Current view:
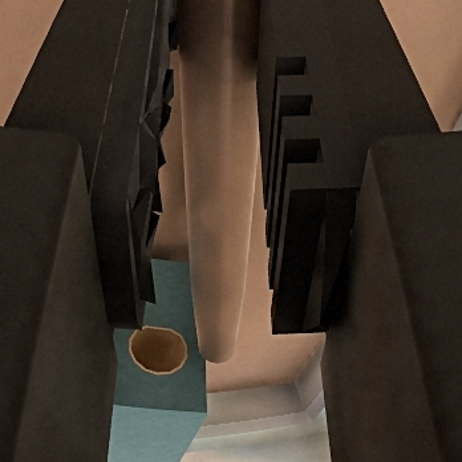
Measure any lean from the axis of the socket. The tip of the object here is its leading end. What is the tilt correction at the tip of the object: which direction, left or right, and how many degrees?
Left, 11°
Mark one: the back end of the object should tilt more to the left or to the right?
right
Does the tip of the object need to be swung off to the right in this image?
No.
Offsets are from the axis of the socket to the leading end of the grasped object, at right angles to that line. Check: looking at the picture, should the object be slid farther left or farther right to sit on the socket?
Farther left
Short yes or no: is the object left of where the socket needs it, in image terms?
No
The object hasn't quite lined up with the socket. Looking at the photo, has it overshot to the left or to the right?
It has overshot to the right.
